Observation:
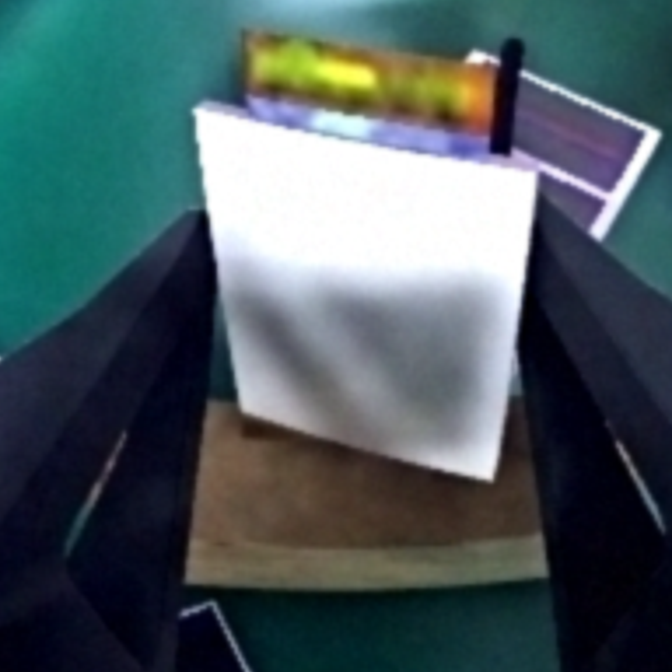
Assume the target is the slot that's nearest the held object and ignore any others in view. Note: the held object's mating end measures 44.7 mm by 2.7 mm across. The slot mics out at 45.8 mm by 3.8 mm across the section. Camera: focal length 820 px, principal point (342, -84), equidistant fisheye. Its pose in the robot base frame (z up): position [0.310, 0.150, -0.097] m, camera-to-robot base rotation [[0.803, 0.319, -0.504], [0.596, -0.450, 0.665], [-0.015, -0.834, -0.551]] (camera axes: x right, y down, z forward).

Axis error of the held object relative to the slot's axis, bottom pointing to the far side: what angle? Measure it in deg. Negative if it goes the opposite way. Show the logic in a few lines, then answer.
Bottom at (364, 444)
50 mm back along its center line: (361, 223)
If it were straight, that would be at (367, 305)
The difference has a component of 89.1 px to the far side
At about 6.67 px/mm, that's 89.1 / 6.67 = 13.4 mm
Its top leans asin(13.4 / 50) = 16° that way, so its bottom points to the near side
Answer: -16
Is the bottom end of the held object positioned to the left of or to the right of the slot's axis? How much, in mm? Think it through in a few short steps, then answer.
Bottom at (364, 444), slot at (369, 430)
Gap along the axis ≈ 8.2 mm
Pushed straight in, it lands at (364, 458)
Its miss has a component of 4.7 px left
Scale that way ≈ 5.71 px/mm
Offset = 4.7 / 5.71 = 0.8 mm
Answer: 0.8 mm left
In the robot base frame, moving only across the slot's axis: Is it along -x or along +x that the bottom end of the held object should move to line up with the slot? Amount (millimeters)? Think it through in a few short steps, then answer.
Move right ≈ 0.8 mm, along [0.83, 0.56, 0.00]
Move to the far side ≈ 5.6 mm, along [-0.56, 0.83, 0.00]
x: 0.8 × 0.83 + 5.6 × -0.56 = -2.5 mm
Answer: 2.5 mm -x
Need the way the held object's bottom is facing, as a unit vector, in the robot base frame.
[0.17, -0.21, -0.96]
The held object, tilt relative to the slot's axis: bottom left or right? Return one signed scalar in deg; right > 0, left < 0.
1
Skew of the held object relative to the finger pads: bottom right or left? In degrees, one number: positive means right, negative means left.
0
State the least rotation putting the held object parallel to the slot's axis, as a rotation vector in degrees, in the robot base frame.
[12, 10, 0]
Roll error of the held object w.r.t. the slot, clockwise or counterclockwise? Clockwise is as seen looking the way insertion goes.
Clockwise
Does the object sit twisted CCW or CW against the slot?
It sits twisted 22° CW.
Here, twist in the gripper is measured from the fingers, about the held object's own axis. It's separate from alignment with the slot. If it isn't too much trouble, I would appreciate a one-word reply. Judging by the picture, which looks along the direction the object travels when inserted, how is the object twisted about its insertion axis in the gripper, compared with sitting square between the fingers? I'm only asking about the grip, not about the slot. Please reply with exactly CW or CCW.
CW
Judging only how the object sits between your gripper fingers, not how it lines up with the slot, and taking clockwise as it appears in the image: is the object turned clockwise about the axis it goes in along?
Yes
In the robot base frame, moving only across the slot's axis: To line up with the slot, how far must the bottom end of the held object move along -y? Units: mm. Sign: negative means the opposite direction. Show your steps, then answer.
Move right ≈ 0.8 mm, along [0.83, 0.56, 0.00]
Move to the far side ≈ 5.6 mm, along [-0.56, 0.83, 0.00]
y: 0.8 × 0.56 + 5.6 × 0.83 = 5.1 mm
Answer: -5.1
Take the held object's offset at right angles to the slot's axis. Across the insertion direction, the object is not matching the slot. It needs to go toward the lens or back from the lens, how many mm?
Back from the lens, 5.6 mm.
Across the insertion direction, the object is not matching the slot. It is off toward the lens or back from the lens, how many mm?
Toward the lens, 5.6 mm.
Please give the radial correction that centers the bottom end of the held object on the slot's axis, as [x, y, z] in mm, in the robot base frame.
[-2.5, 5.1, 0.0]
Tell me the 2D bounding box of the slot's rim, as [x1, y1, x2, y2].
[240, 415, 498, 438]
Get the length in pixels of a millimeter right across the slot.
5.7
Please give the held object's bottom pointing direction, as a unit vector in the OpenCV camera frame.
[0.02, 0.95, 0.31]
